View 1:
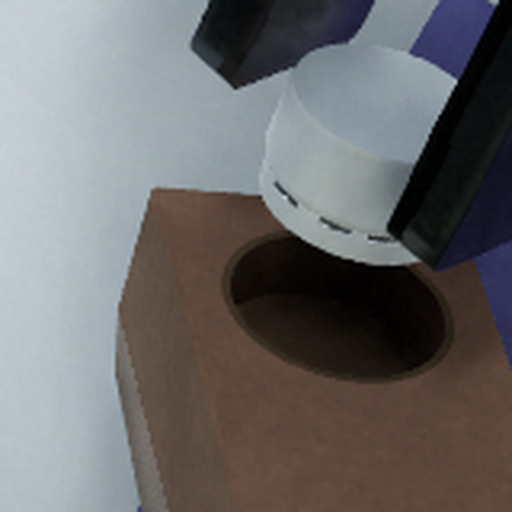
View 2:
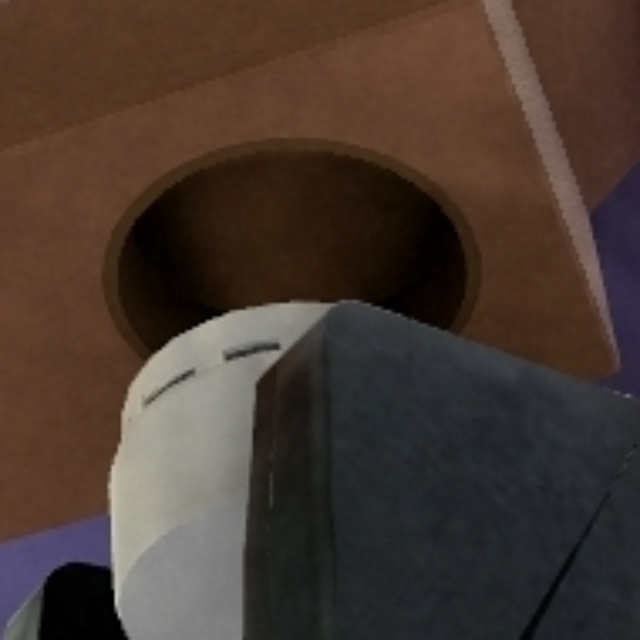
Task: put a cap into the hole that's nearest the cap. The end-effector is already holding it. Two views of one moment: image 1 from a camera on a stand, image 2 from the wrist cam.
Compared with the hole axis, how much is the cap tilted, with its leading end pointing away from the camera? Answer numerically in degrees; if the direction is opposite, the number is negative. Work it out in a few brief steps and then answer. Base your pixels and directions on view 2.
If it were straight, the cap would be seen about 49° from end-on
It's seen about 51° from end-on
Its rear end leans 51 - 49 = 2° away from the camera, so its leading end points towards the camera
=> -2
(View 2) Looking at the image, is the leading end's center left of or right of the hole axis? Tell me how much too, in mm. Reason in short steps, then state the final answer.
Leading end at (293, 416), hole at (293, 285)
Gap along the axis ≈ 13.1 mm
Pushed straight in, it lands at (289, 267)
Its miss has a component of 3.0 px left
Scale that way ≈ 14.97 px/mm
Offset = 3.0 / 14.97 = 0.2 mm
=> Left, 0.2 mm
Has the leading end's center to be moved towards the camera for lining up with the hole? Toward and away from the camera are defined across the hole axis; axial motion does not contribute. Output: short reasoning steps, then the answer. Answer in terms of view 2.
View 2: leading end at (293, 416), hole at (293, 285)
View 1: leading end at (353, 205), hole at (338, 305)
Let g be the gap along the axis, d the offset away from view 2's camera, and s the offset to the right in view 2
s ≈ -0.2 mm
In view 2 it looks 8.0 mm out along the axis: 0.7 g + 0.72 d = 8.0
In view 1 it looks -1.6 mm across the axis (right is positive): 1.0 d - 0.01 s = -1.6
Solving: g = 13.1 mm, d = -1.6 mm
=> No
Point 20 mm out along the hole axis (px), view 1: (385, 156)
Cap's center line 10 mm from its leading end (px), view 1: (381, 128)
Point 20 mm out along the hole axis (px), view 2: (299, 522)
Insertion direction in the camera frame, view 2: [-0.05, -0.72, 0.69]
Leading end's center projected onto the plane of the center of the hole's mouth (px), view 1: (323, 301)
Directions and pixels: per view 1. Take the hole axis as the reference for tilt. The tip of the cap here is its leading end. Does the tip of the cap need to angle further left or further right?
Further right
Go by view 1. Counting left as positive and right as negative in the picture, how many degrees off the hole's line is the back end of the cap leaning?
-2°
